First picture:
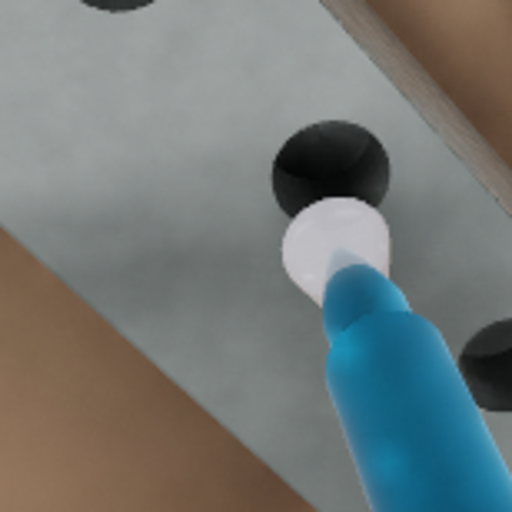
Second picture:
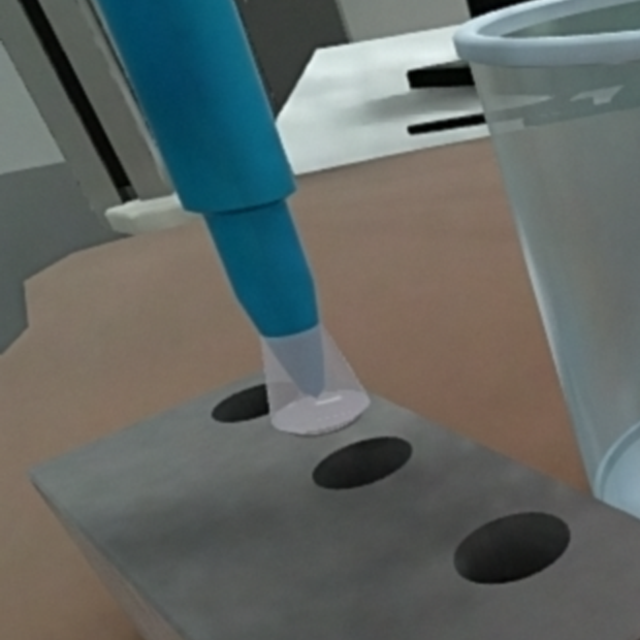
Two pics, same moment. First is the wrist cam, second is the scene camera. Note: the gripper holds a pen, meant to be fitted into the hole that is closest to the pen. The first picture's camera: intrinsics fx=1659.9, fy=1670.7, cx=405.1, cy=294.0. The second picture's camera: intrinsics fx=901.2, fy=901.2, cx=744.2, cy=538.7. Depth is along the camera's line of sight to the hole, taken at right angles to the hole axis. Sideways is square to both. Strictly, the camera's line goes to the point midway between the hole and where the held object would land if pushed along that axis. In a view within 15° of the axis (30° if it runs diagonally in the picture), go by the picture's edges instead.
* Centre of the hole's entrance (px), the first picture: (331, 176)
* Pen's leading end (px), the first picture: (333, 241)
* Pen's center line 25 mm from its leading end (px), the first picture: (369, 326)
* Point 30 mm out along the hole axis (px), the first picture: (363, 278)
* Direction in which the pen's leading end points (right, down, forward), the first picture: [-0.22, -0.45, 0.87]
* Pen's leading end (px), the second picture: (325, 421)
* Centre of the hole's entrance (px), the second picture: (362, 462)
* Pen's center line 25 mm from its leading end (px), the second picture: (268, 268)
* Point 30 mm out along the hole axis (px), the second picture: (290, 297)
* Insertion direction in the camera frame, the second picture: [0.12, 0.80, 0.59]
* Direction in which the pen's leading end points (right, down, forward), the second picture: [0.08, 0.83, 0.56]
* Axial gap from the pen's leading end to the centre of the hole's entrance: 10.8 mm
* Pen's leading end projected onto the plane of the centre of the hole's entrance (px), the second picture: (351, 477)
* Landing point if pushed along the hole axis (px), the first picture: (323, 206)
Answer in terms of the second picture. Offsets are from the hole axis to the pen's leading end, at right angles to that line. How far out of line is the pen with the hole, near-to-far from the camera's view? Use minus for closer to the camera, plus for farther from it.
-4.0 mm
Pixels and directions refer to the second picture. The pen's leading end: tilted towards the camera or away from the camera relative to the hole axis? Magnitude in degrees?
1° towards
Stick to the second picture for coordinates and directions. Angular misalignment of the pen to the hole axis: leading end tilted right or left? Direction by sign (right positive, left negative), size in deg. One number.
-3
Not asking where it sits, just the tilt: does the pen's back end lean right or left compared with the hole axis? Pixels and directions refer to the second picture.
Right
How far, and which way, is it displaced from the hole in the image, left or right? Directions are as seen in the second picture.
2.8 mm left
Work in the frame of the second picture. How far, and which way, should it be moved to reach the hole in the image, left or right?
2.8 mm right
